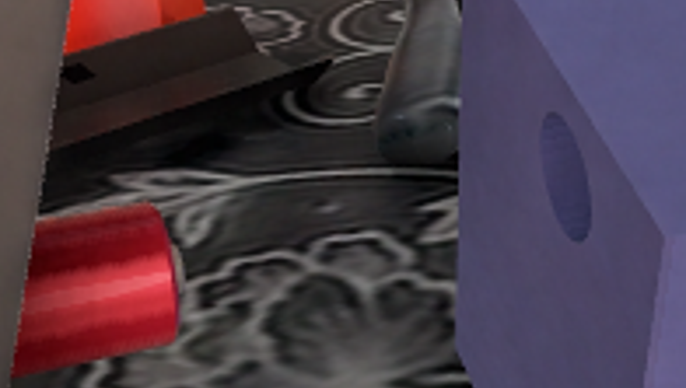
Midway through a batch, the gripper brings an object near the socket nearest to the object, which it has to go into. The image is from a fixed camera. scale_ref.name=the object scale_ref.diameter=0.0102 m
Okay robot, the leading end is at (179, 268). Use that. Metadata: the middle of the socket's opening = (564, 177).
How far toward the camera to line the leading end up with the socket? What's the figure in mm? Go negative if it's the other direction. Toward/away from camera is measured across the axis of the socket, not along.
-4.8
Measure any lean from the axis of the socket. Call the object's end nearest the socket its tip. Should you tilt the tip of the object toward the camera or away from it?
toward
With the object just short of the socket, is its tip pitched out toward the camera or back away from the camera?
Back away from the camera
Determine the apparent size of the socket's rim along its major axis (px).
134 px
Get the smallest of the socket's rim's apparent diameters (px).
42 px
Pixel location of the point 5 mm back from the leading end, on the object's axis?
(108, 282)
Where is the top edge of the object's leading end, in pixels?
(167, 197)
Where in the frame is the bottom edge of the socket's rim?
(579, 243)
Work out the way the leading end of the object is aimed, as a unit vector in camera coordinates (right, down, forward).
[0.90, -0.14, 0.41]
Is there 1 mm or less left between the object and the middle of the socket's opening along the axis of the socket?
no
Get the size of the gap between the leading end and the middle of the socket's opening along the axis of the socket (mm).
31.3 mm
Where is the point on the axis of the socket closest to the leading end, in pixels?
(175, 265)
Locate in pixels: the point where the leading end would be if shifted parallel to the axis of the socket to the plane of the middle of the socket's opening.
(584, 176)
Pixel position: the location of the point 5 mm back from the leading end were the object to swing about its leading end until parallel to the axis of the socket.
(108, 284)
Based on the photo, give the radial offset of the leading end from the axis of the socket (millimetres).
4.8 mm
